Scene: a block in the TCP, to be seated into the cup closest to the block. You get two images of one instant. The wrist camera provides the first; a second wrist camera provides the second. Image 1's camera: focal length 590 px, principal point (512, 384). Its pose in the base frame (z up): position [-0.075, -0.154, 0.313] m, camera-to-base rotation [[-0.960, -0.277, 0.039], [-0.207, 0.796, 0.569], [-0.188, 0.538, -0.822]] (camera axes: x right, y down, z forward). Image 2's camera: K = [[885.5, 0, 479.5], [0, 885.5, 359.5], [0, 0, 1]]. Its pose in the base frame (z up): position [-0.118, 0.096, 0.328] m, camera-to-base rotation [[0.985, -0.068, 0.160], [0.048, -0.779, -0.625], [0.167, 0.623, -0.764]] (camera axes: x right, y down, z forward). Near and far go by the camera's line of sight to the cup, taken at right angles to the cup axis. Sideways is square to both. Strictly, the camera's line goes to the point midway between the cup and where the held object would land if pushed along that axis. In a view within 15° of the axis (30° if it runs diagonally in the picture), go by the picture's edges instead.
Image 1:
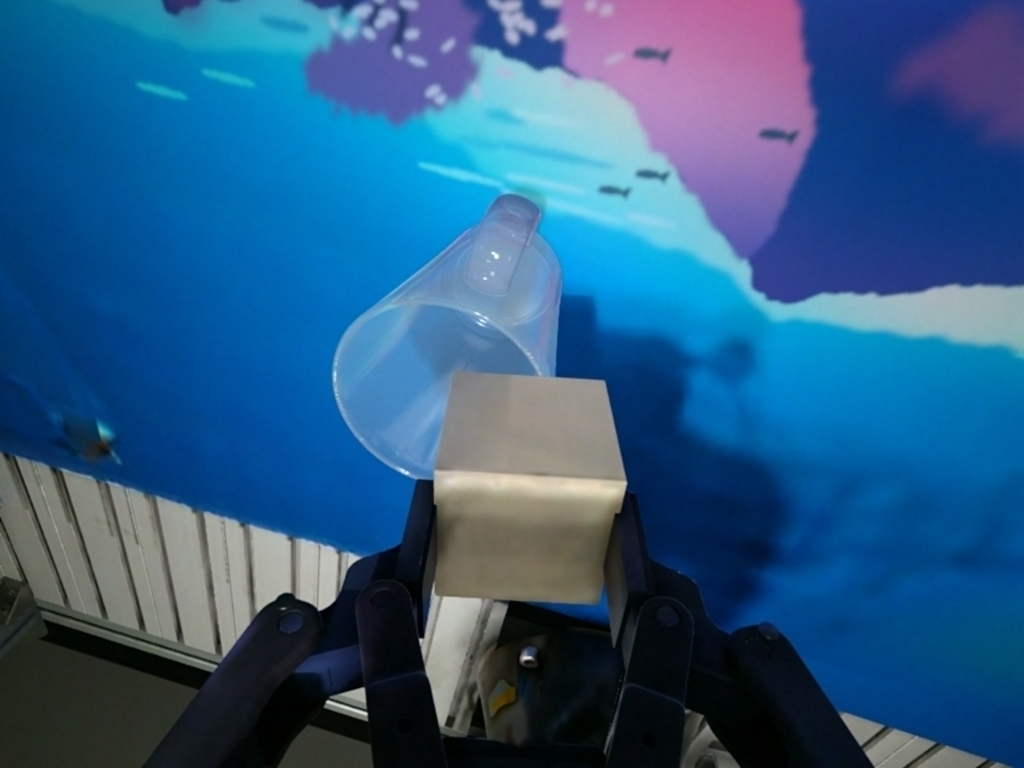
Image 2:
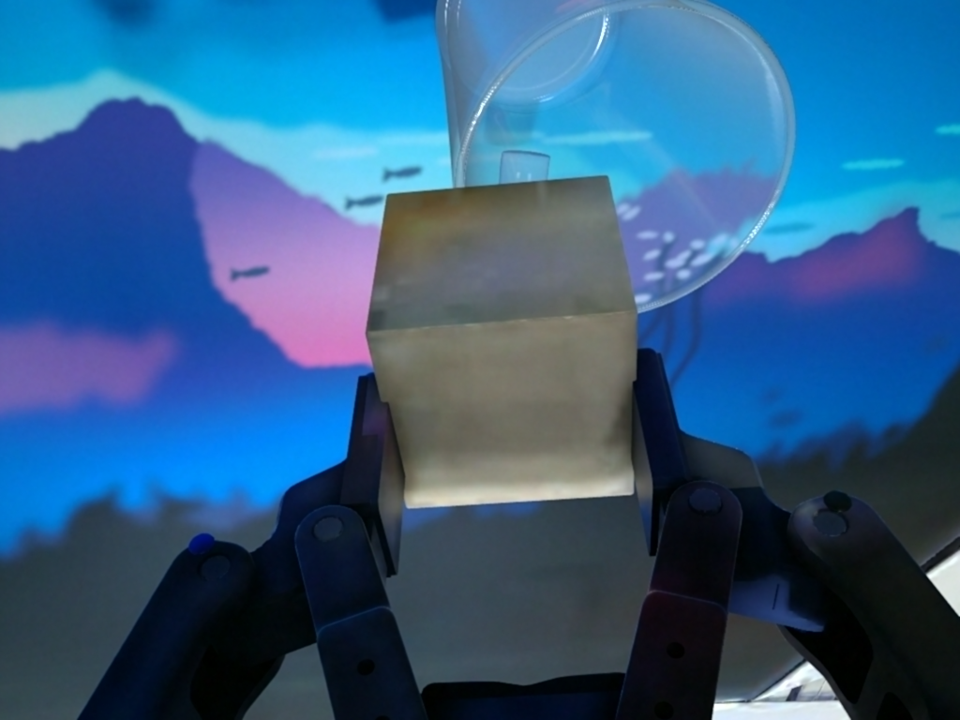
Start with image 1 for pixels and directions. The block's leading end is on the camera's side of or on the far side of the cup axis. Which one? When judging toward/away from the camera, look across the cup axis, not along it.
Camera's side
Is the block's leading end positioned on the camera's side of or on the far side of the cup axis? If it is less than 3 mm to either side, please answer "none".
Camera's side
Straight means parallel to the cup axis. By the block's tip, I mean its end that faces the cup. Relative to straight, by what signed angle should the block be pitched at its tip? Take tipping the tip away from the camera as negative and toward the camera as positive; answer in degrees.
+3°
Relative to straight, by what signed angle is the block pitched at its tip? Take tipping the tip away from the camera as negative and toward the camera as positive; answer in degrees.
-3°
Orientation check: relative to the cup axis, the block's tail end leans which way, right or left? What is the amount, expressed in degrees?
9° right
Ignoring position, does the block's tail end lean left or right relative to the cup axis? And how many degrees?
9° right
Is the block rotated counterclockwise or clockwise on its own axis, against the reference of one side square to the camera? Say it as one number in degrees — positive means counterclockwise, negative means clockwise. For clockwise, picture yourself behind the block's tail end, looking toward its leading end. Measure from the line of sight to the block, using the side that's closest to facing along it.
-4
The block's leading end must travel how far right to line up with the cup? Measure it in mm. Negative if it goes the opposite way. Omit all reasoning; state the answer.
-33.6
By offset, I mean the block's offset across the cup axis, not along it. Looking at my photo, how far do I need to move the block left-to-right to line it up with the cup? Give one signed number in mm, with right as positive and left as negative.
-33.6 mm
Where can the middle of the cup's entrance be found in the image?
(439, 403)
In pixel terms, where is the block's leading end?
(523, 435)
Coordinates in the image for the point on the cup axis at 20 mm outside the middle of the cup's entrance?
(423, 434)
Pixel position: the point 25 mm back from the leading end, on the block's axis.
(523, 484)
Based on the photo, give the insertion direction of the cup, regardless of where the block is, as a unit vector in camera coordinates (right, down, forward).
[0.19, -0.54, 0.82]
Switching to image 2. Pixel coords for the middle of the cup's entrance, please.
(628, 178)
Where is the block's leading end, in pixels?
(505, 274)
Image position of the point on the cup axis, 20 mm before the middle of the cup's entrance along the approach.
(652, 217)
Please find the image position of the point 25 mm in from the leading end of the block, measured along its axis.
(507, 340)
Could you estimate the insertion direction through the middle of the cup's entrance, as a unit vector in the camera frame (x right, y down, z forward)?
[-0.17, -0.62, 0.76]
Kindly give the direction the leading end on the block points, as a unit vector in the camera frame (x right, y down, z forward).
[0.00, -0.65, 0.76]
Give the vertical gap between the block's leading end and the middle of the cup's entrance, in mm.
20.9
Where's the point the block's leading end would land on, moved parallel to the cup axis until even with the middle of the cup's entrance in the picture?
(490, 230)
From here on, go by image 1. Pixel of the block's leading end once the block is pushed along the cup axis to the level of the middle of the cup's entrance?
(533, 401)
